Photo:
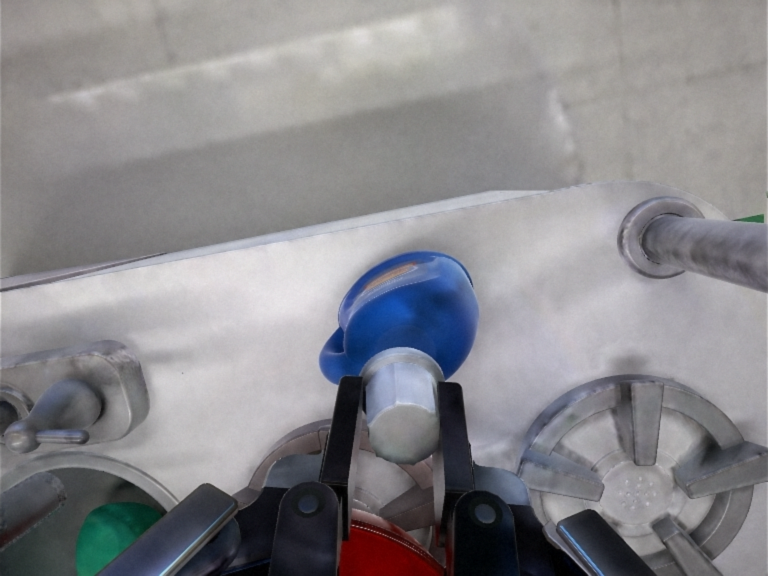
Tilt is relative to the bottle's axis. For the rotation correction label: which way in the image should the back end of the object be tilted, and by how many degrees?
Left, 6°
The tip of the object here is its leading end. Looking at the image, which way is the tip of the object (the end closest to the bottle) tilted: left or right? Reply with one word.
left
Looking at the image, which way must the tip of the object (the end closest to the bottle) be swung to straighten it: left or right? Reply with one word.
right
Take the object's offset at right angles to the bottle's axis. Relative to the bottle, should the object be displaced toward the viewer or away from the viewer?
Away from the viewer
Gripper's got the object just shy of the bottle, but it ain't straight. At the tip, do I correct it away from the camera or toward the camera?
Away
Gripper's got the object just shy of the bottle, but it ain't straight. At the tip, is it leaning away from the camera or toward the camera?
Toward
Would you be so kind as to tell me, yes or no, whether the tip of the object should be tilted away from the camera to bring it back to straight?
Yes
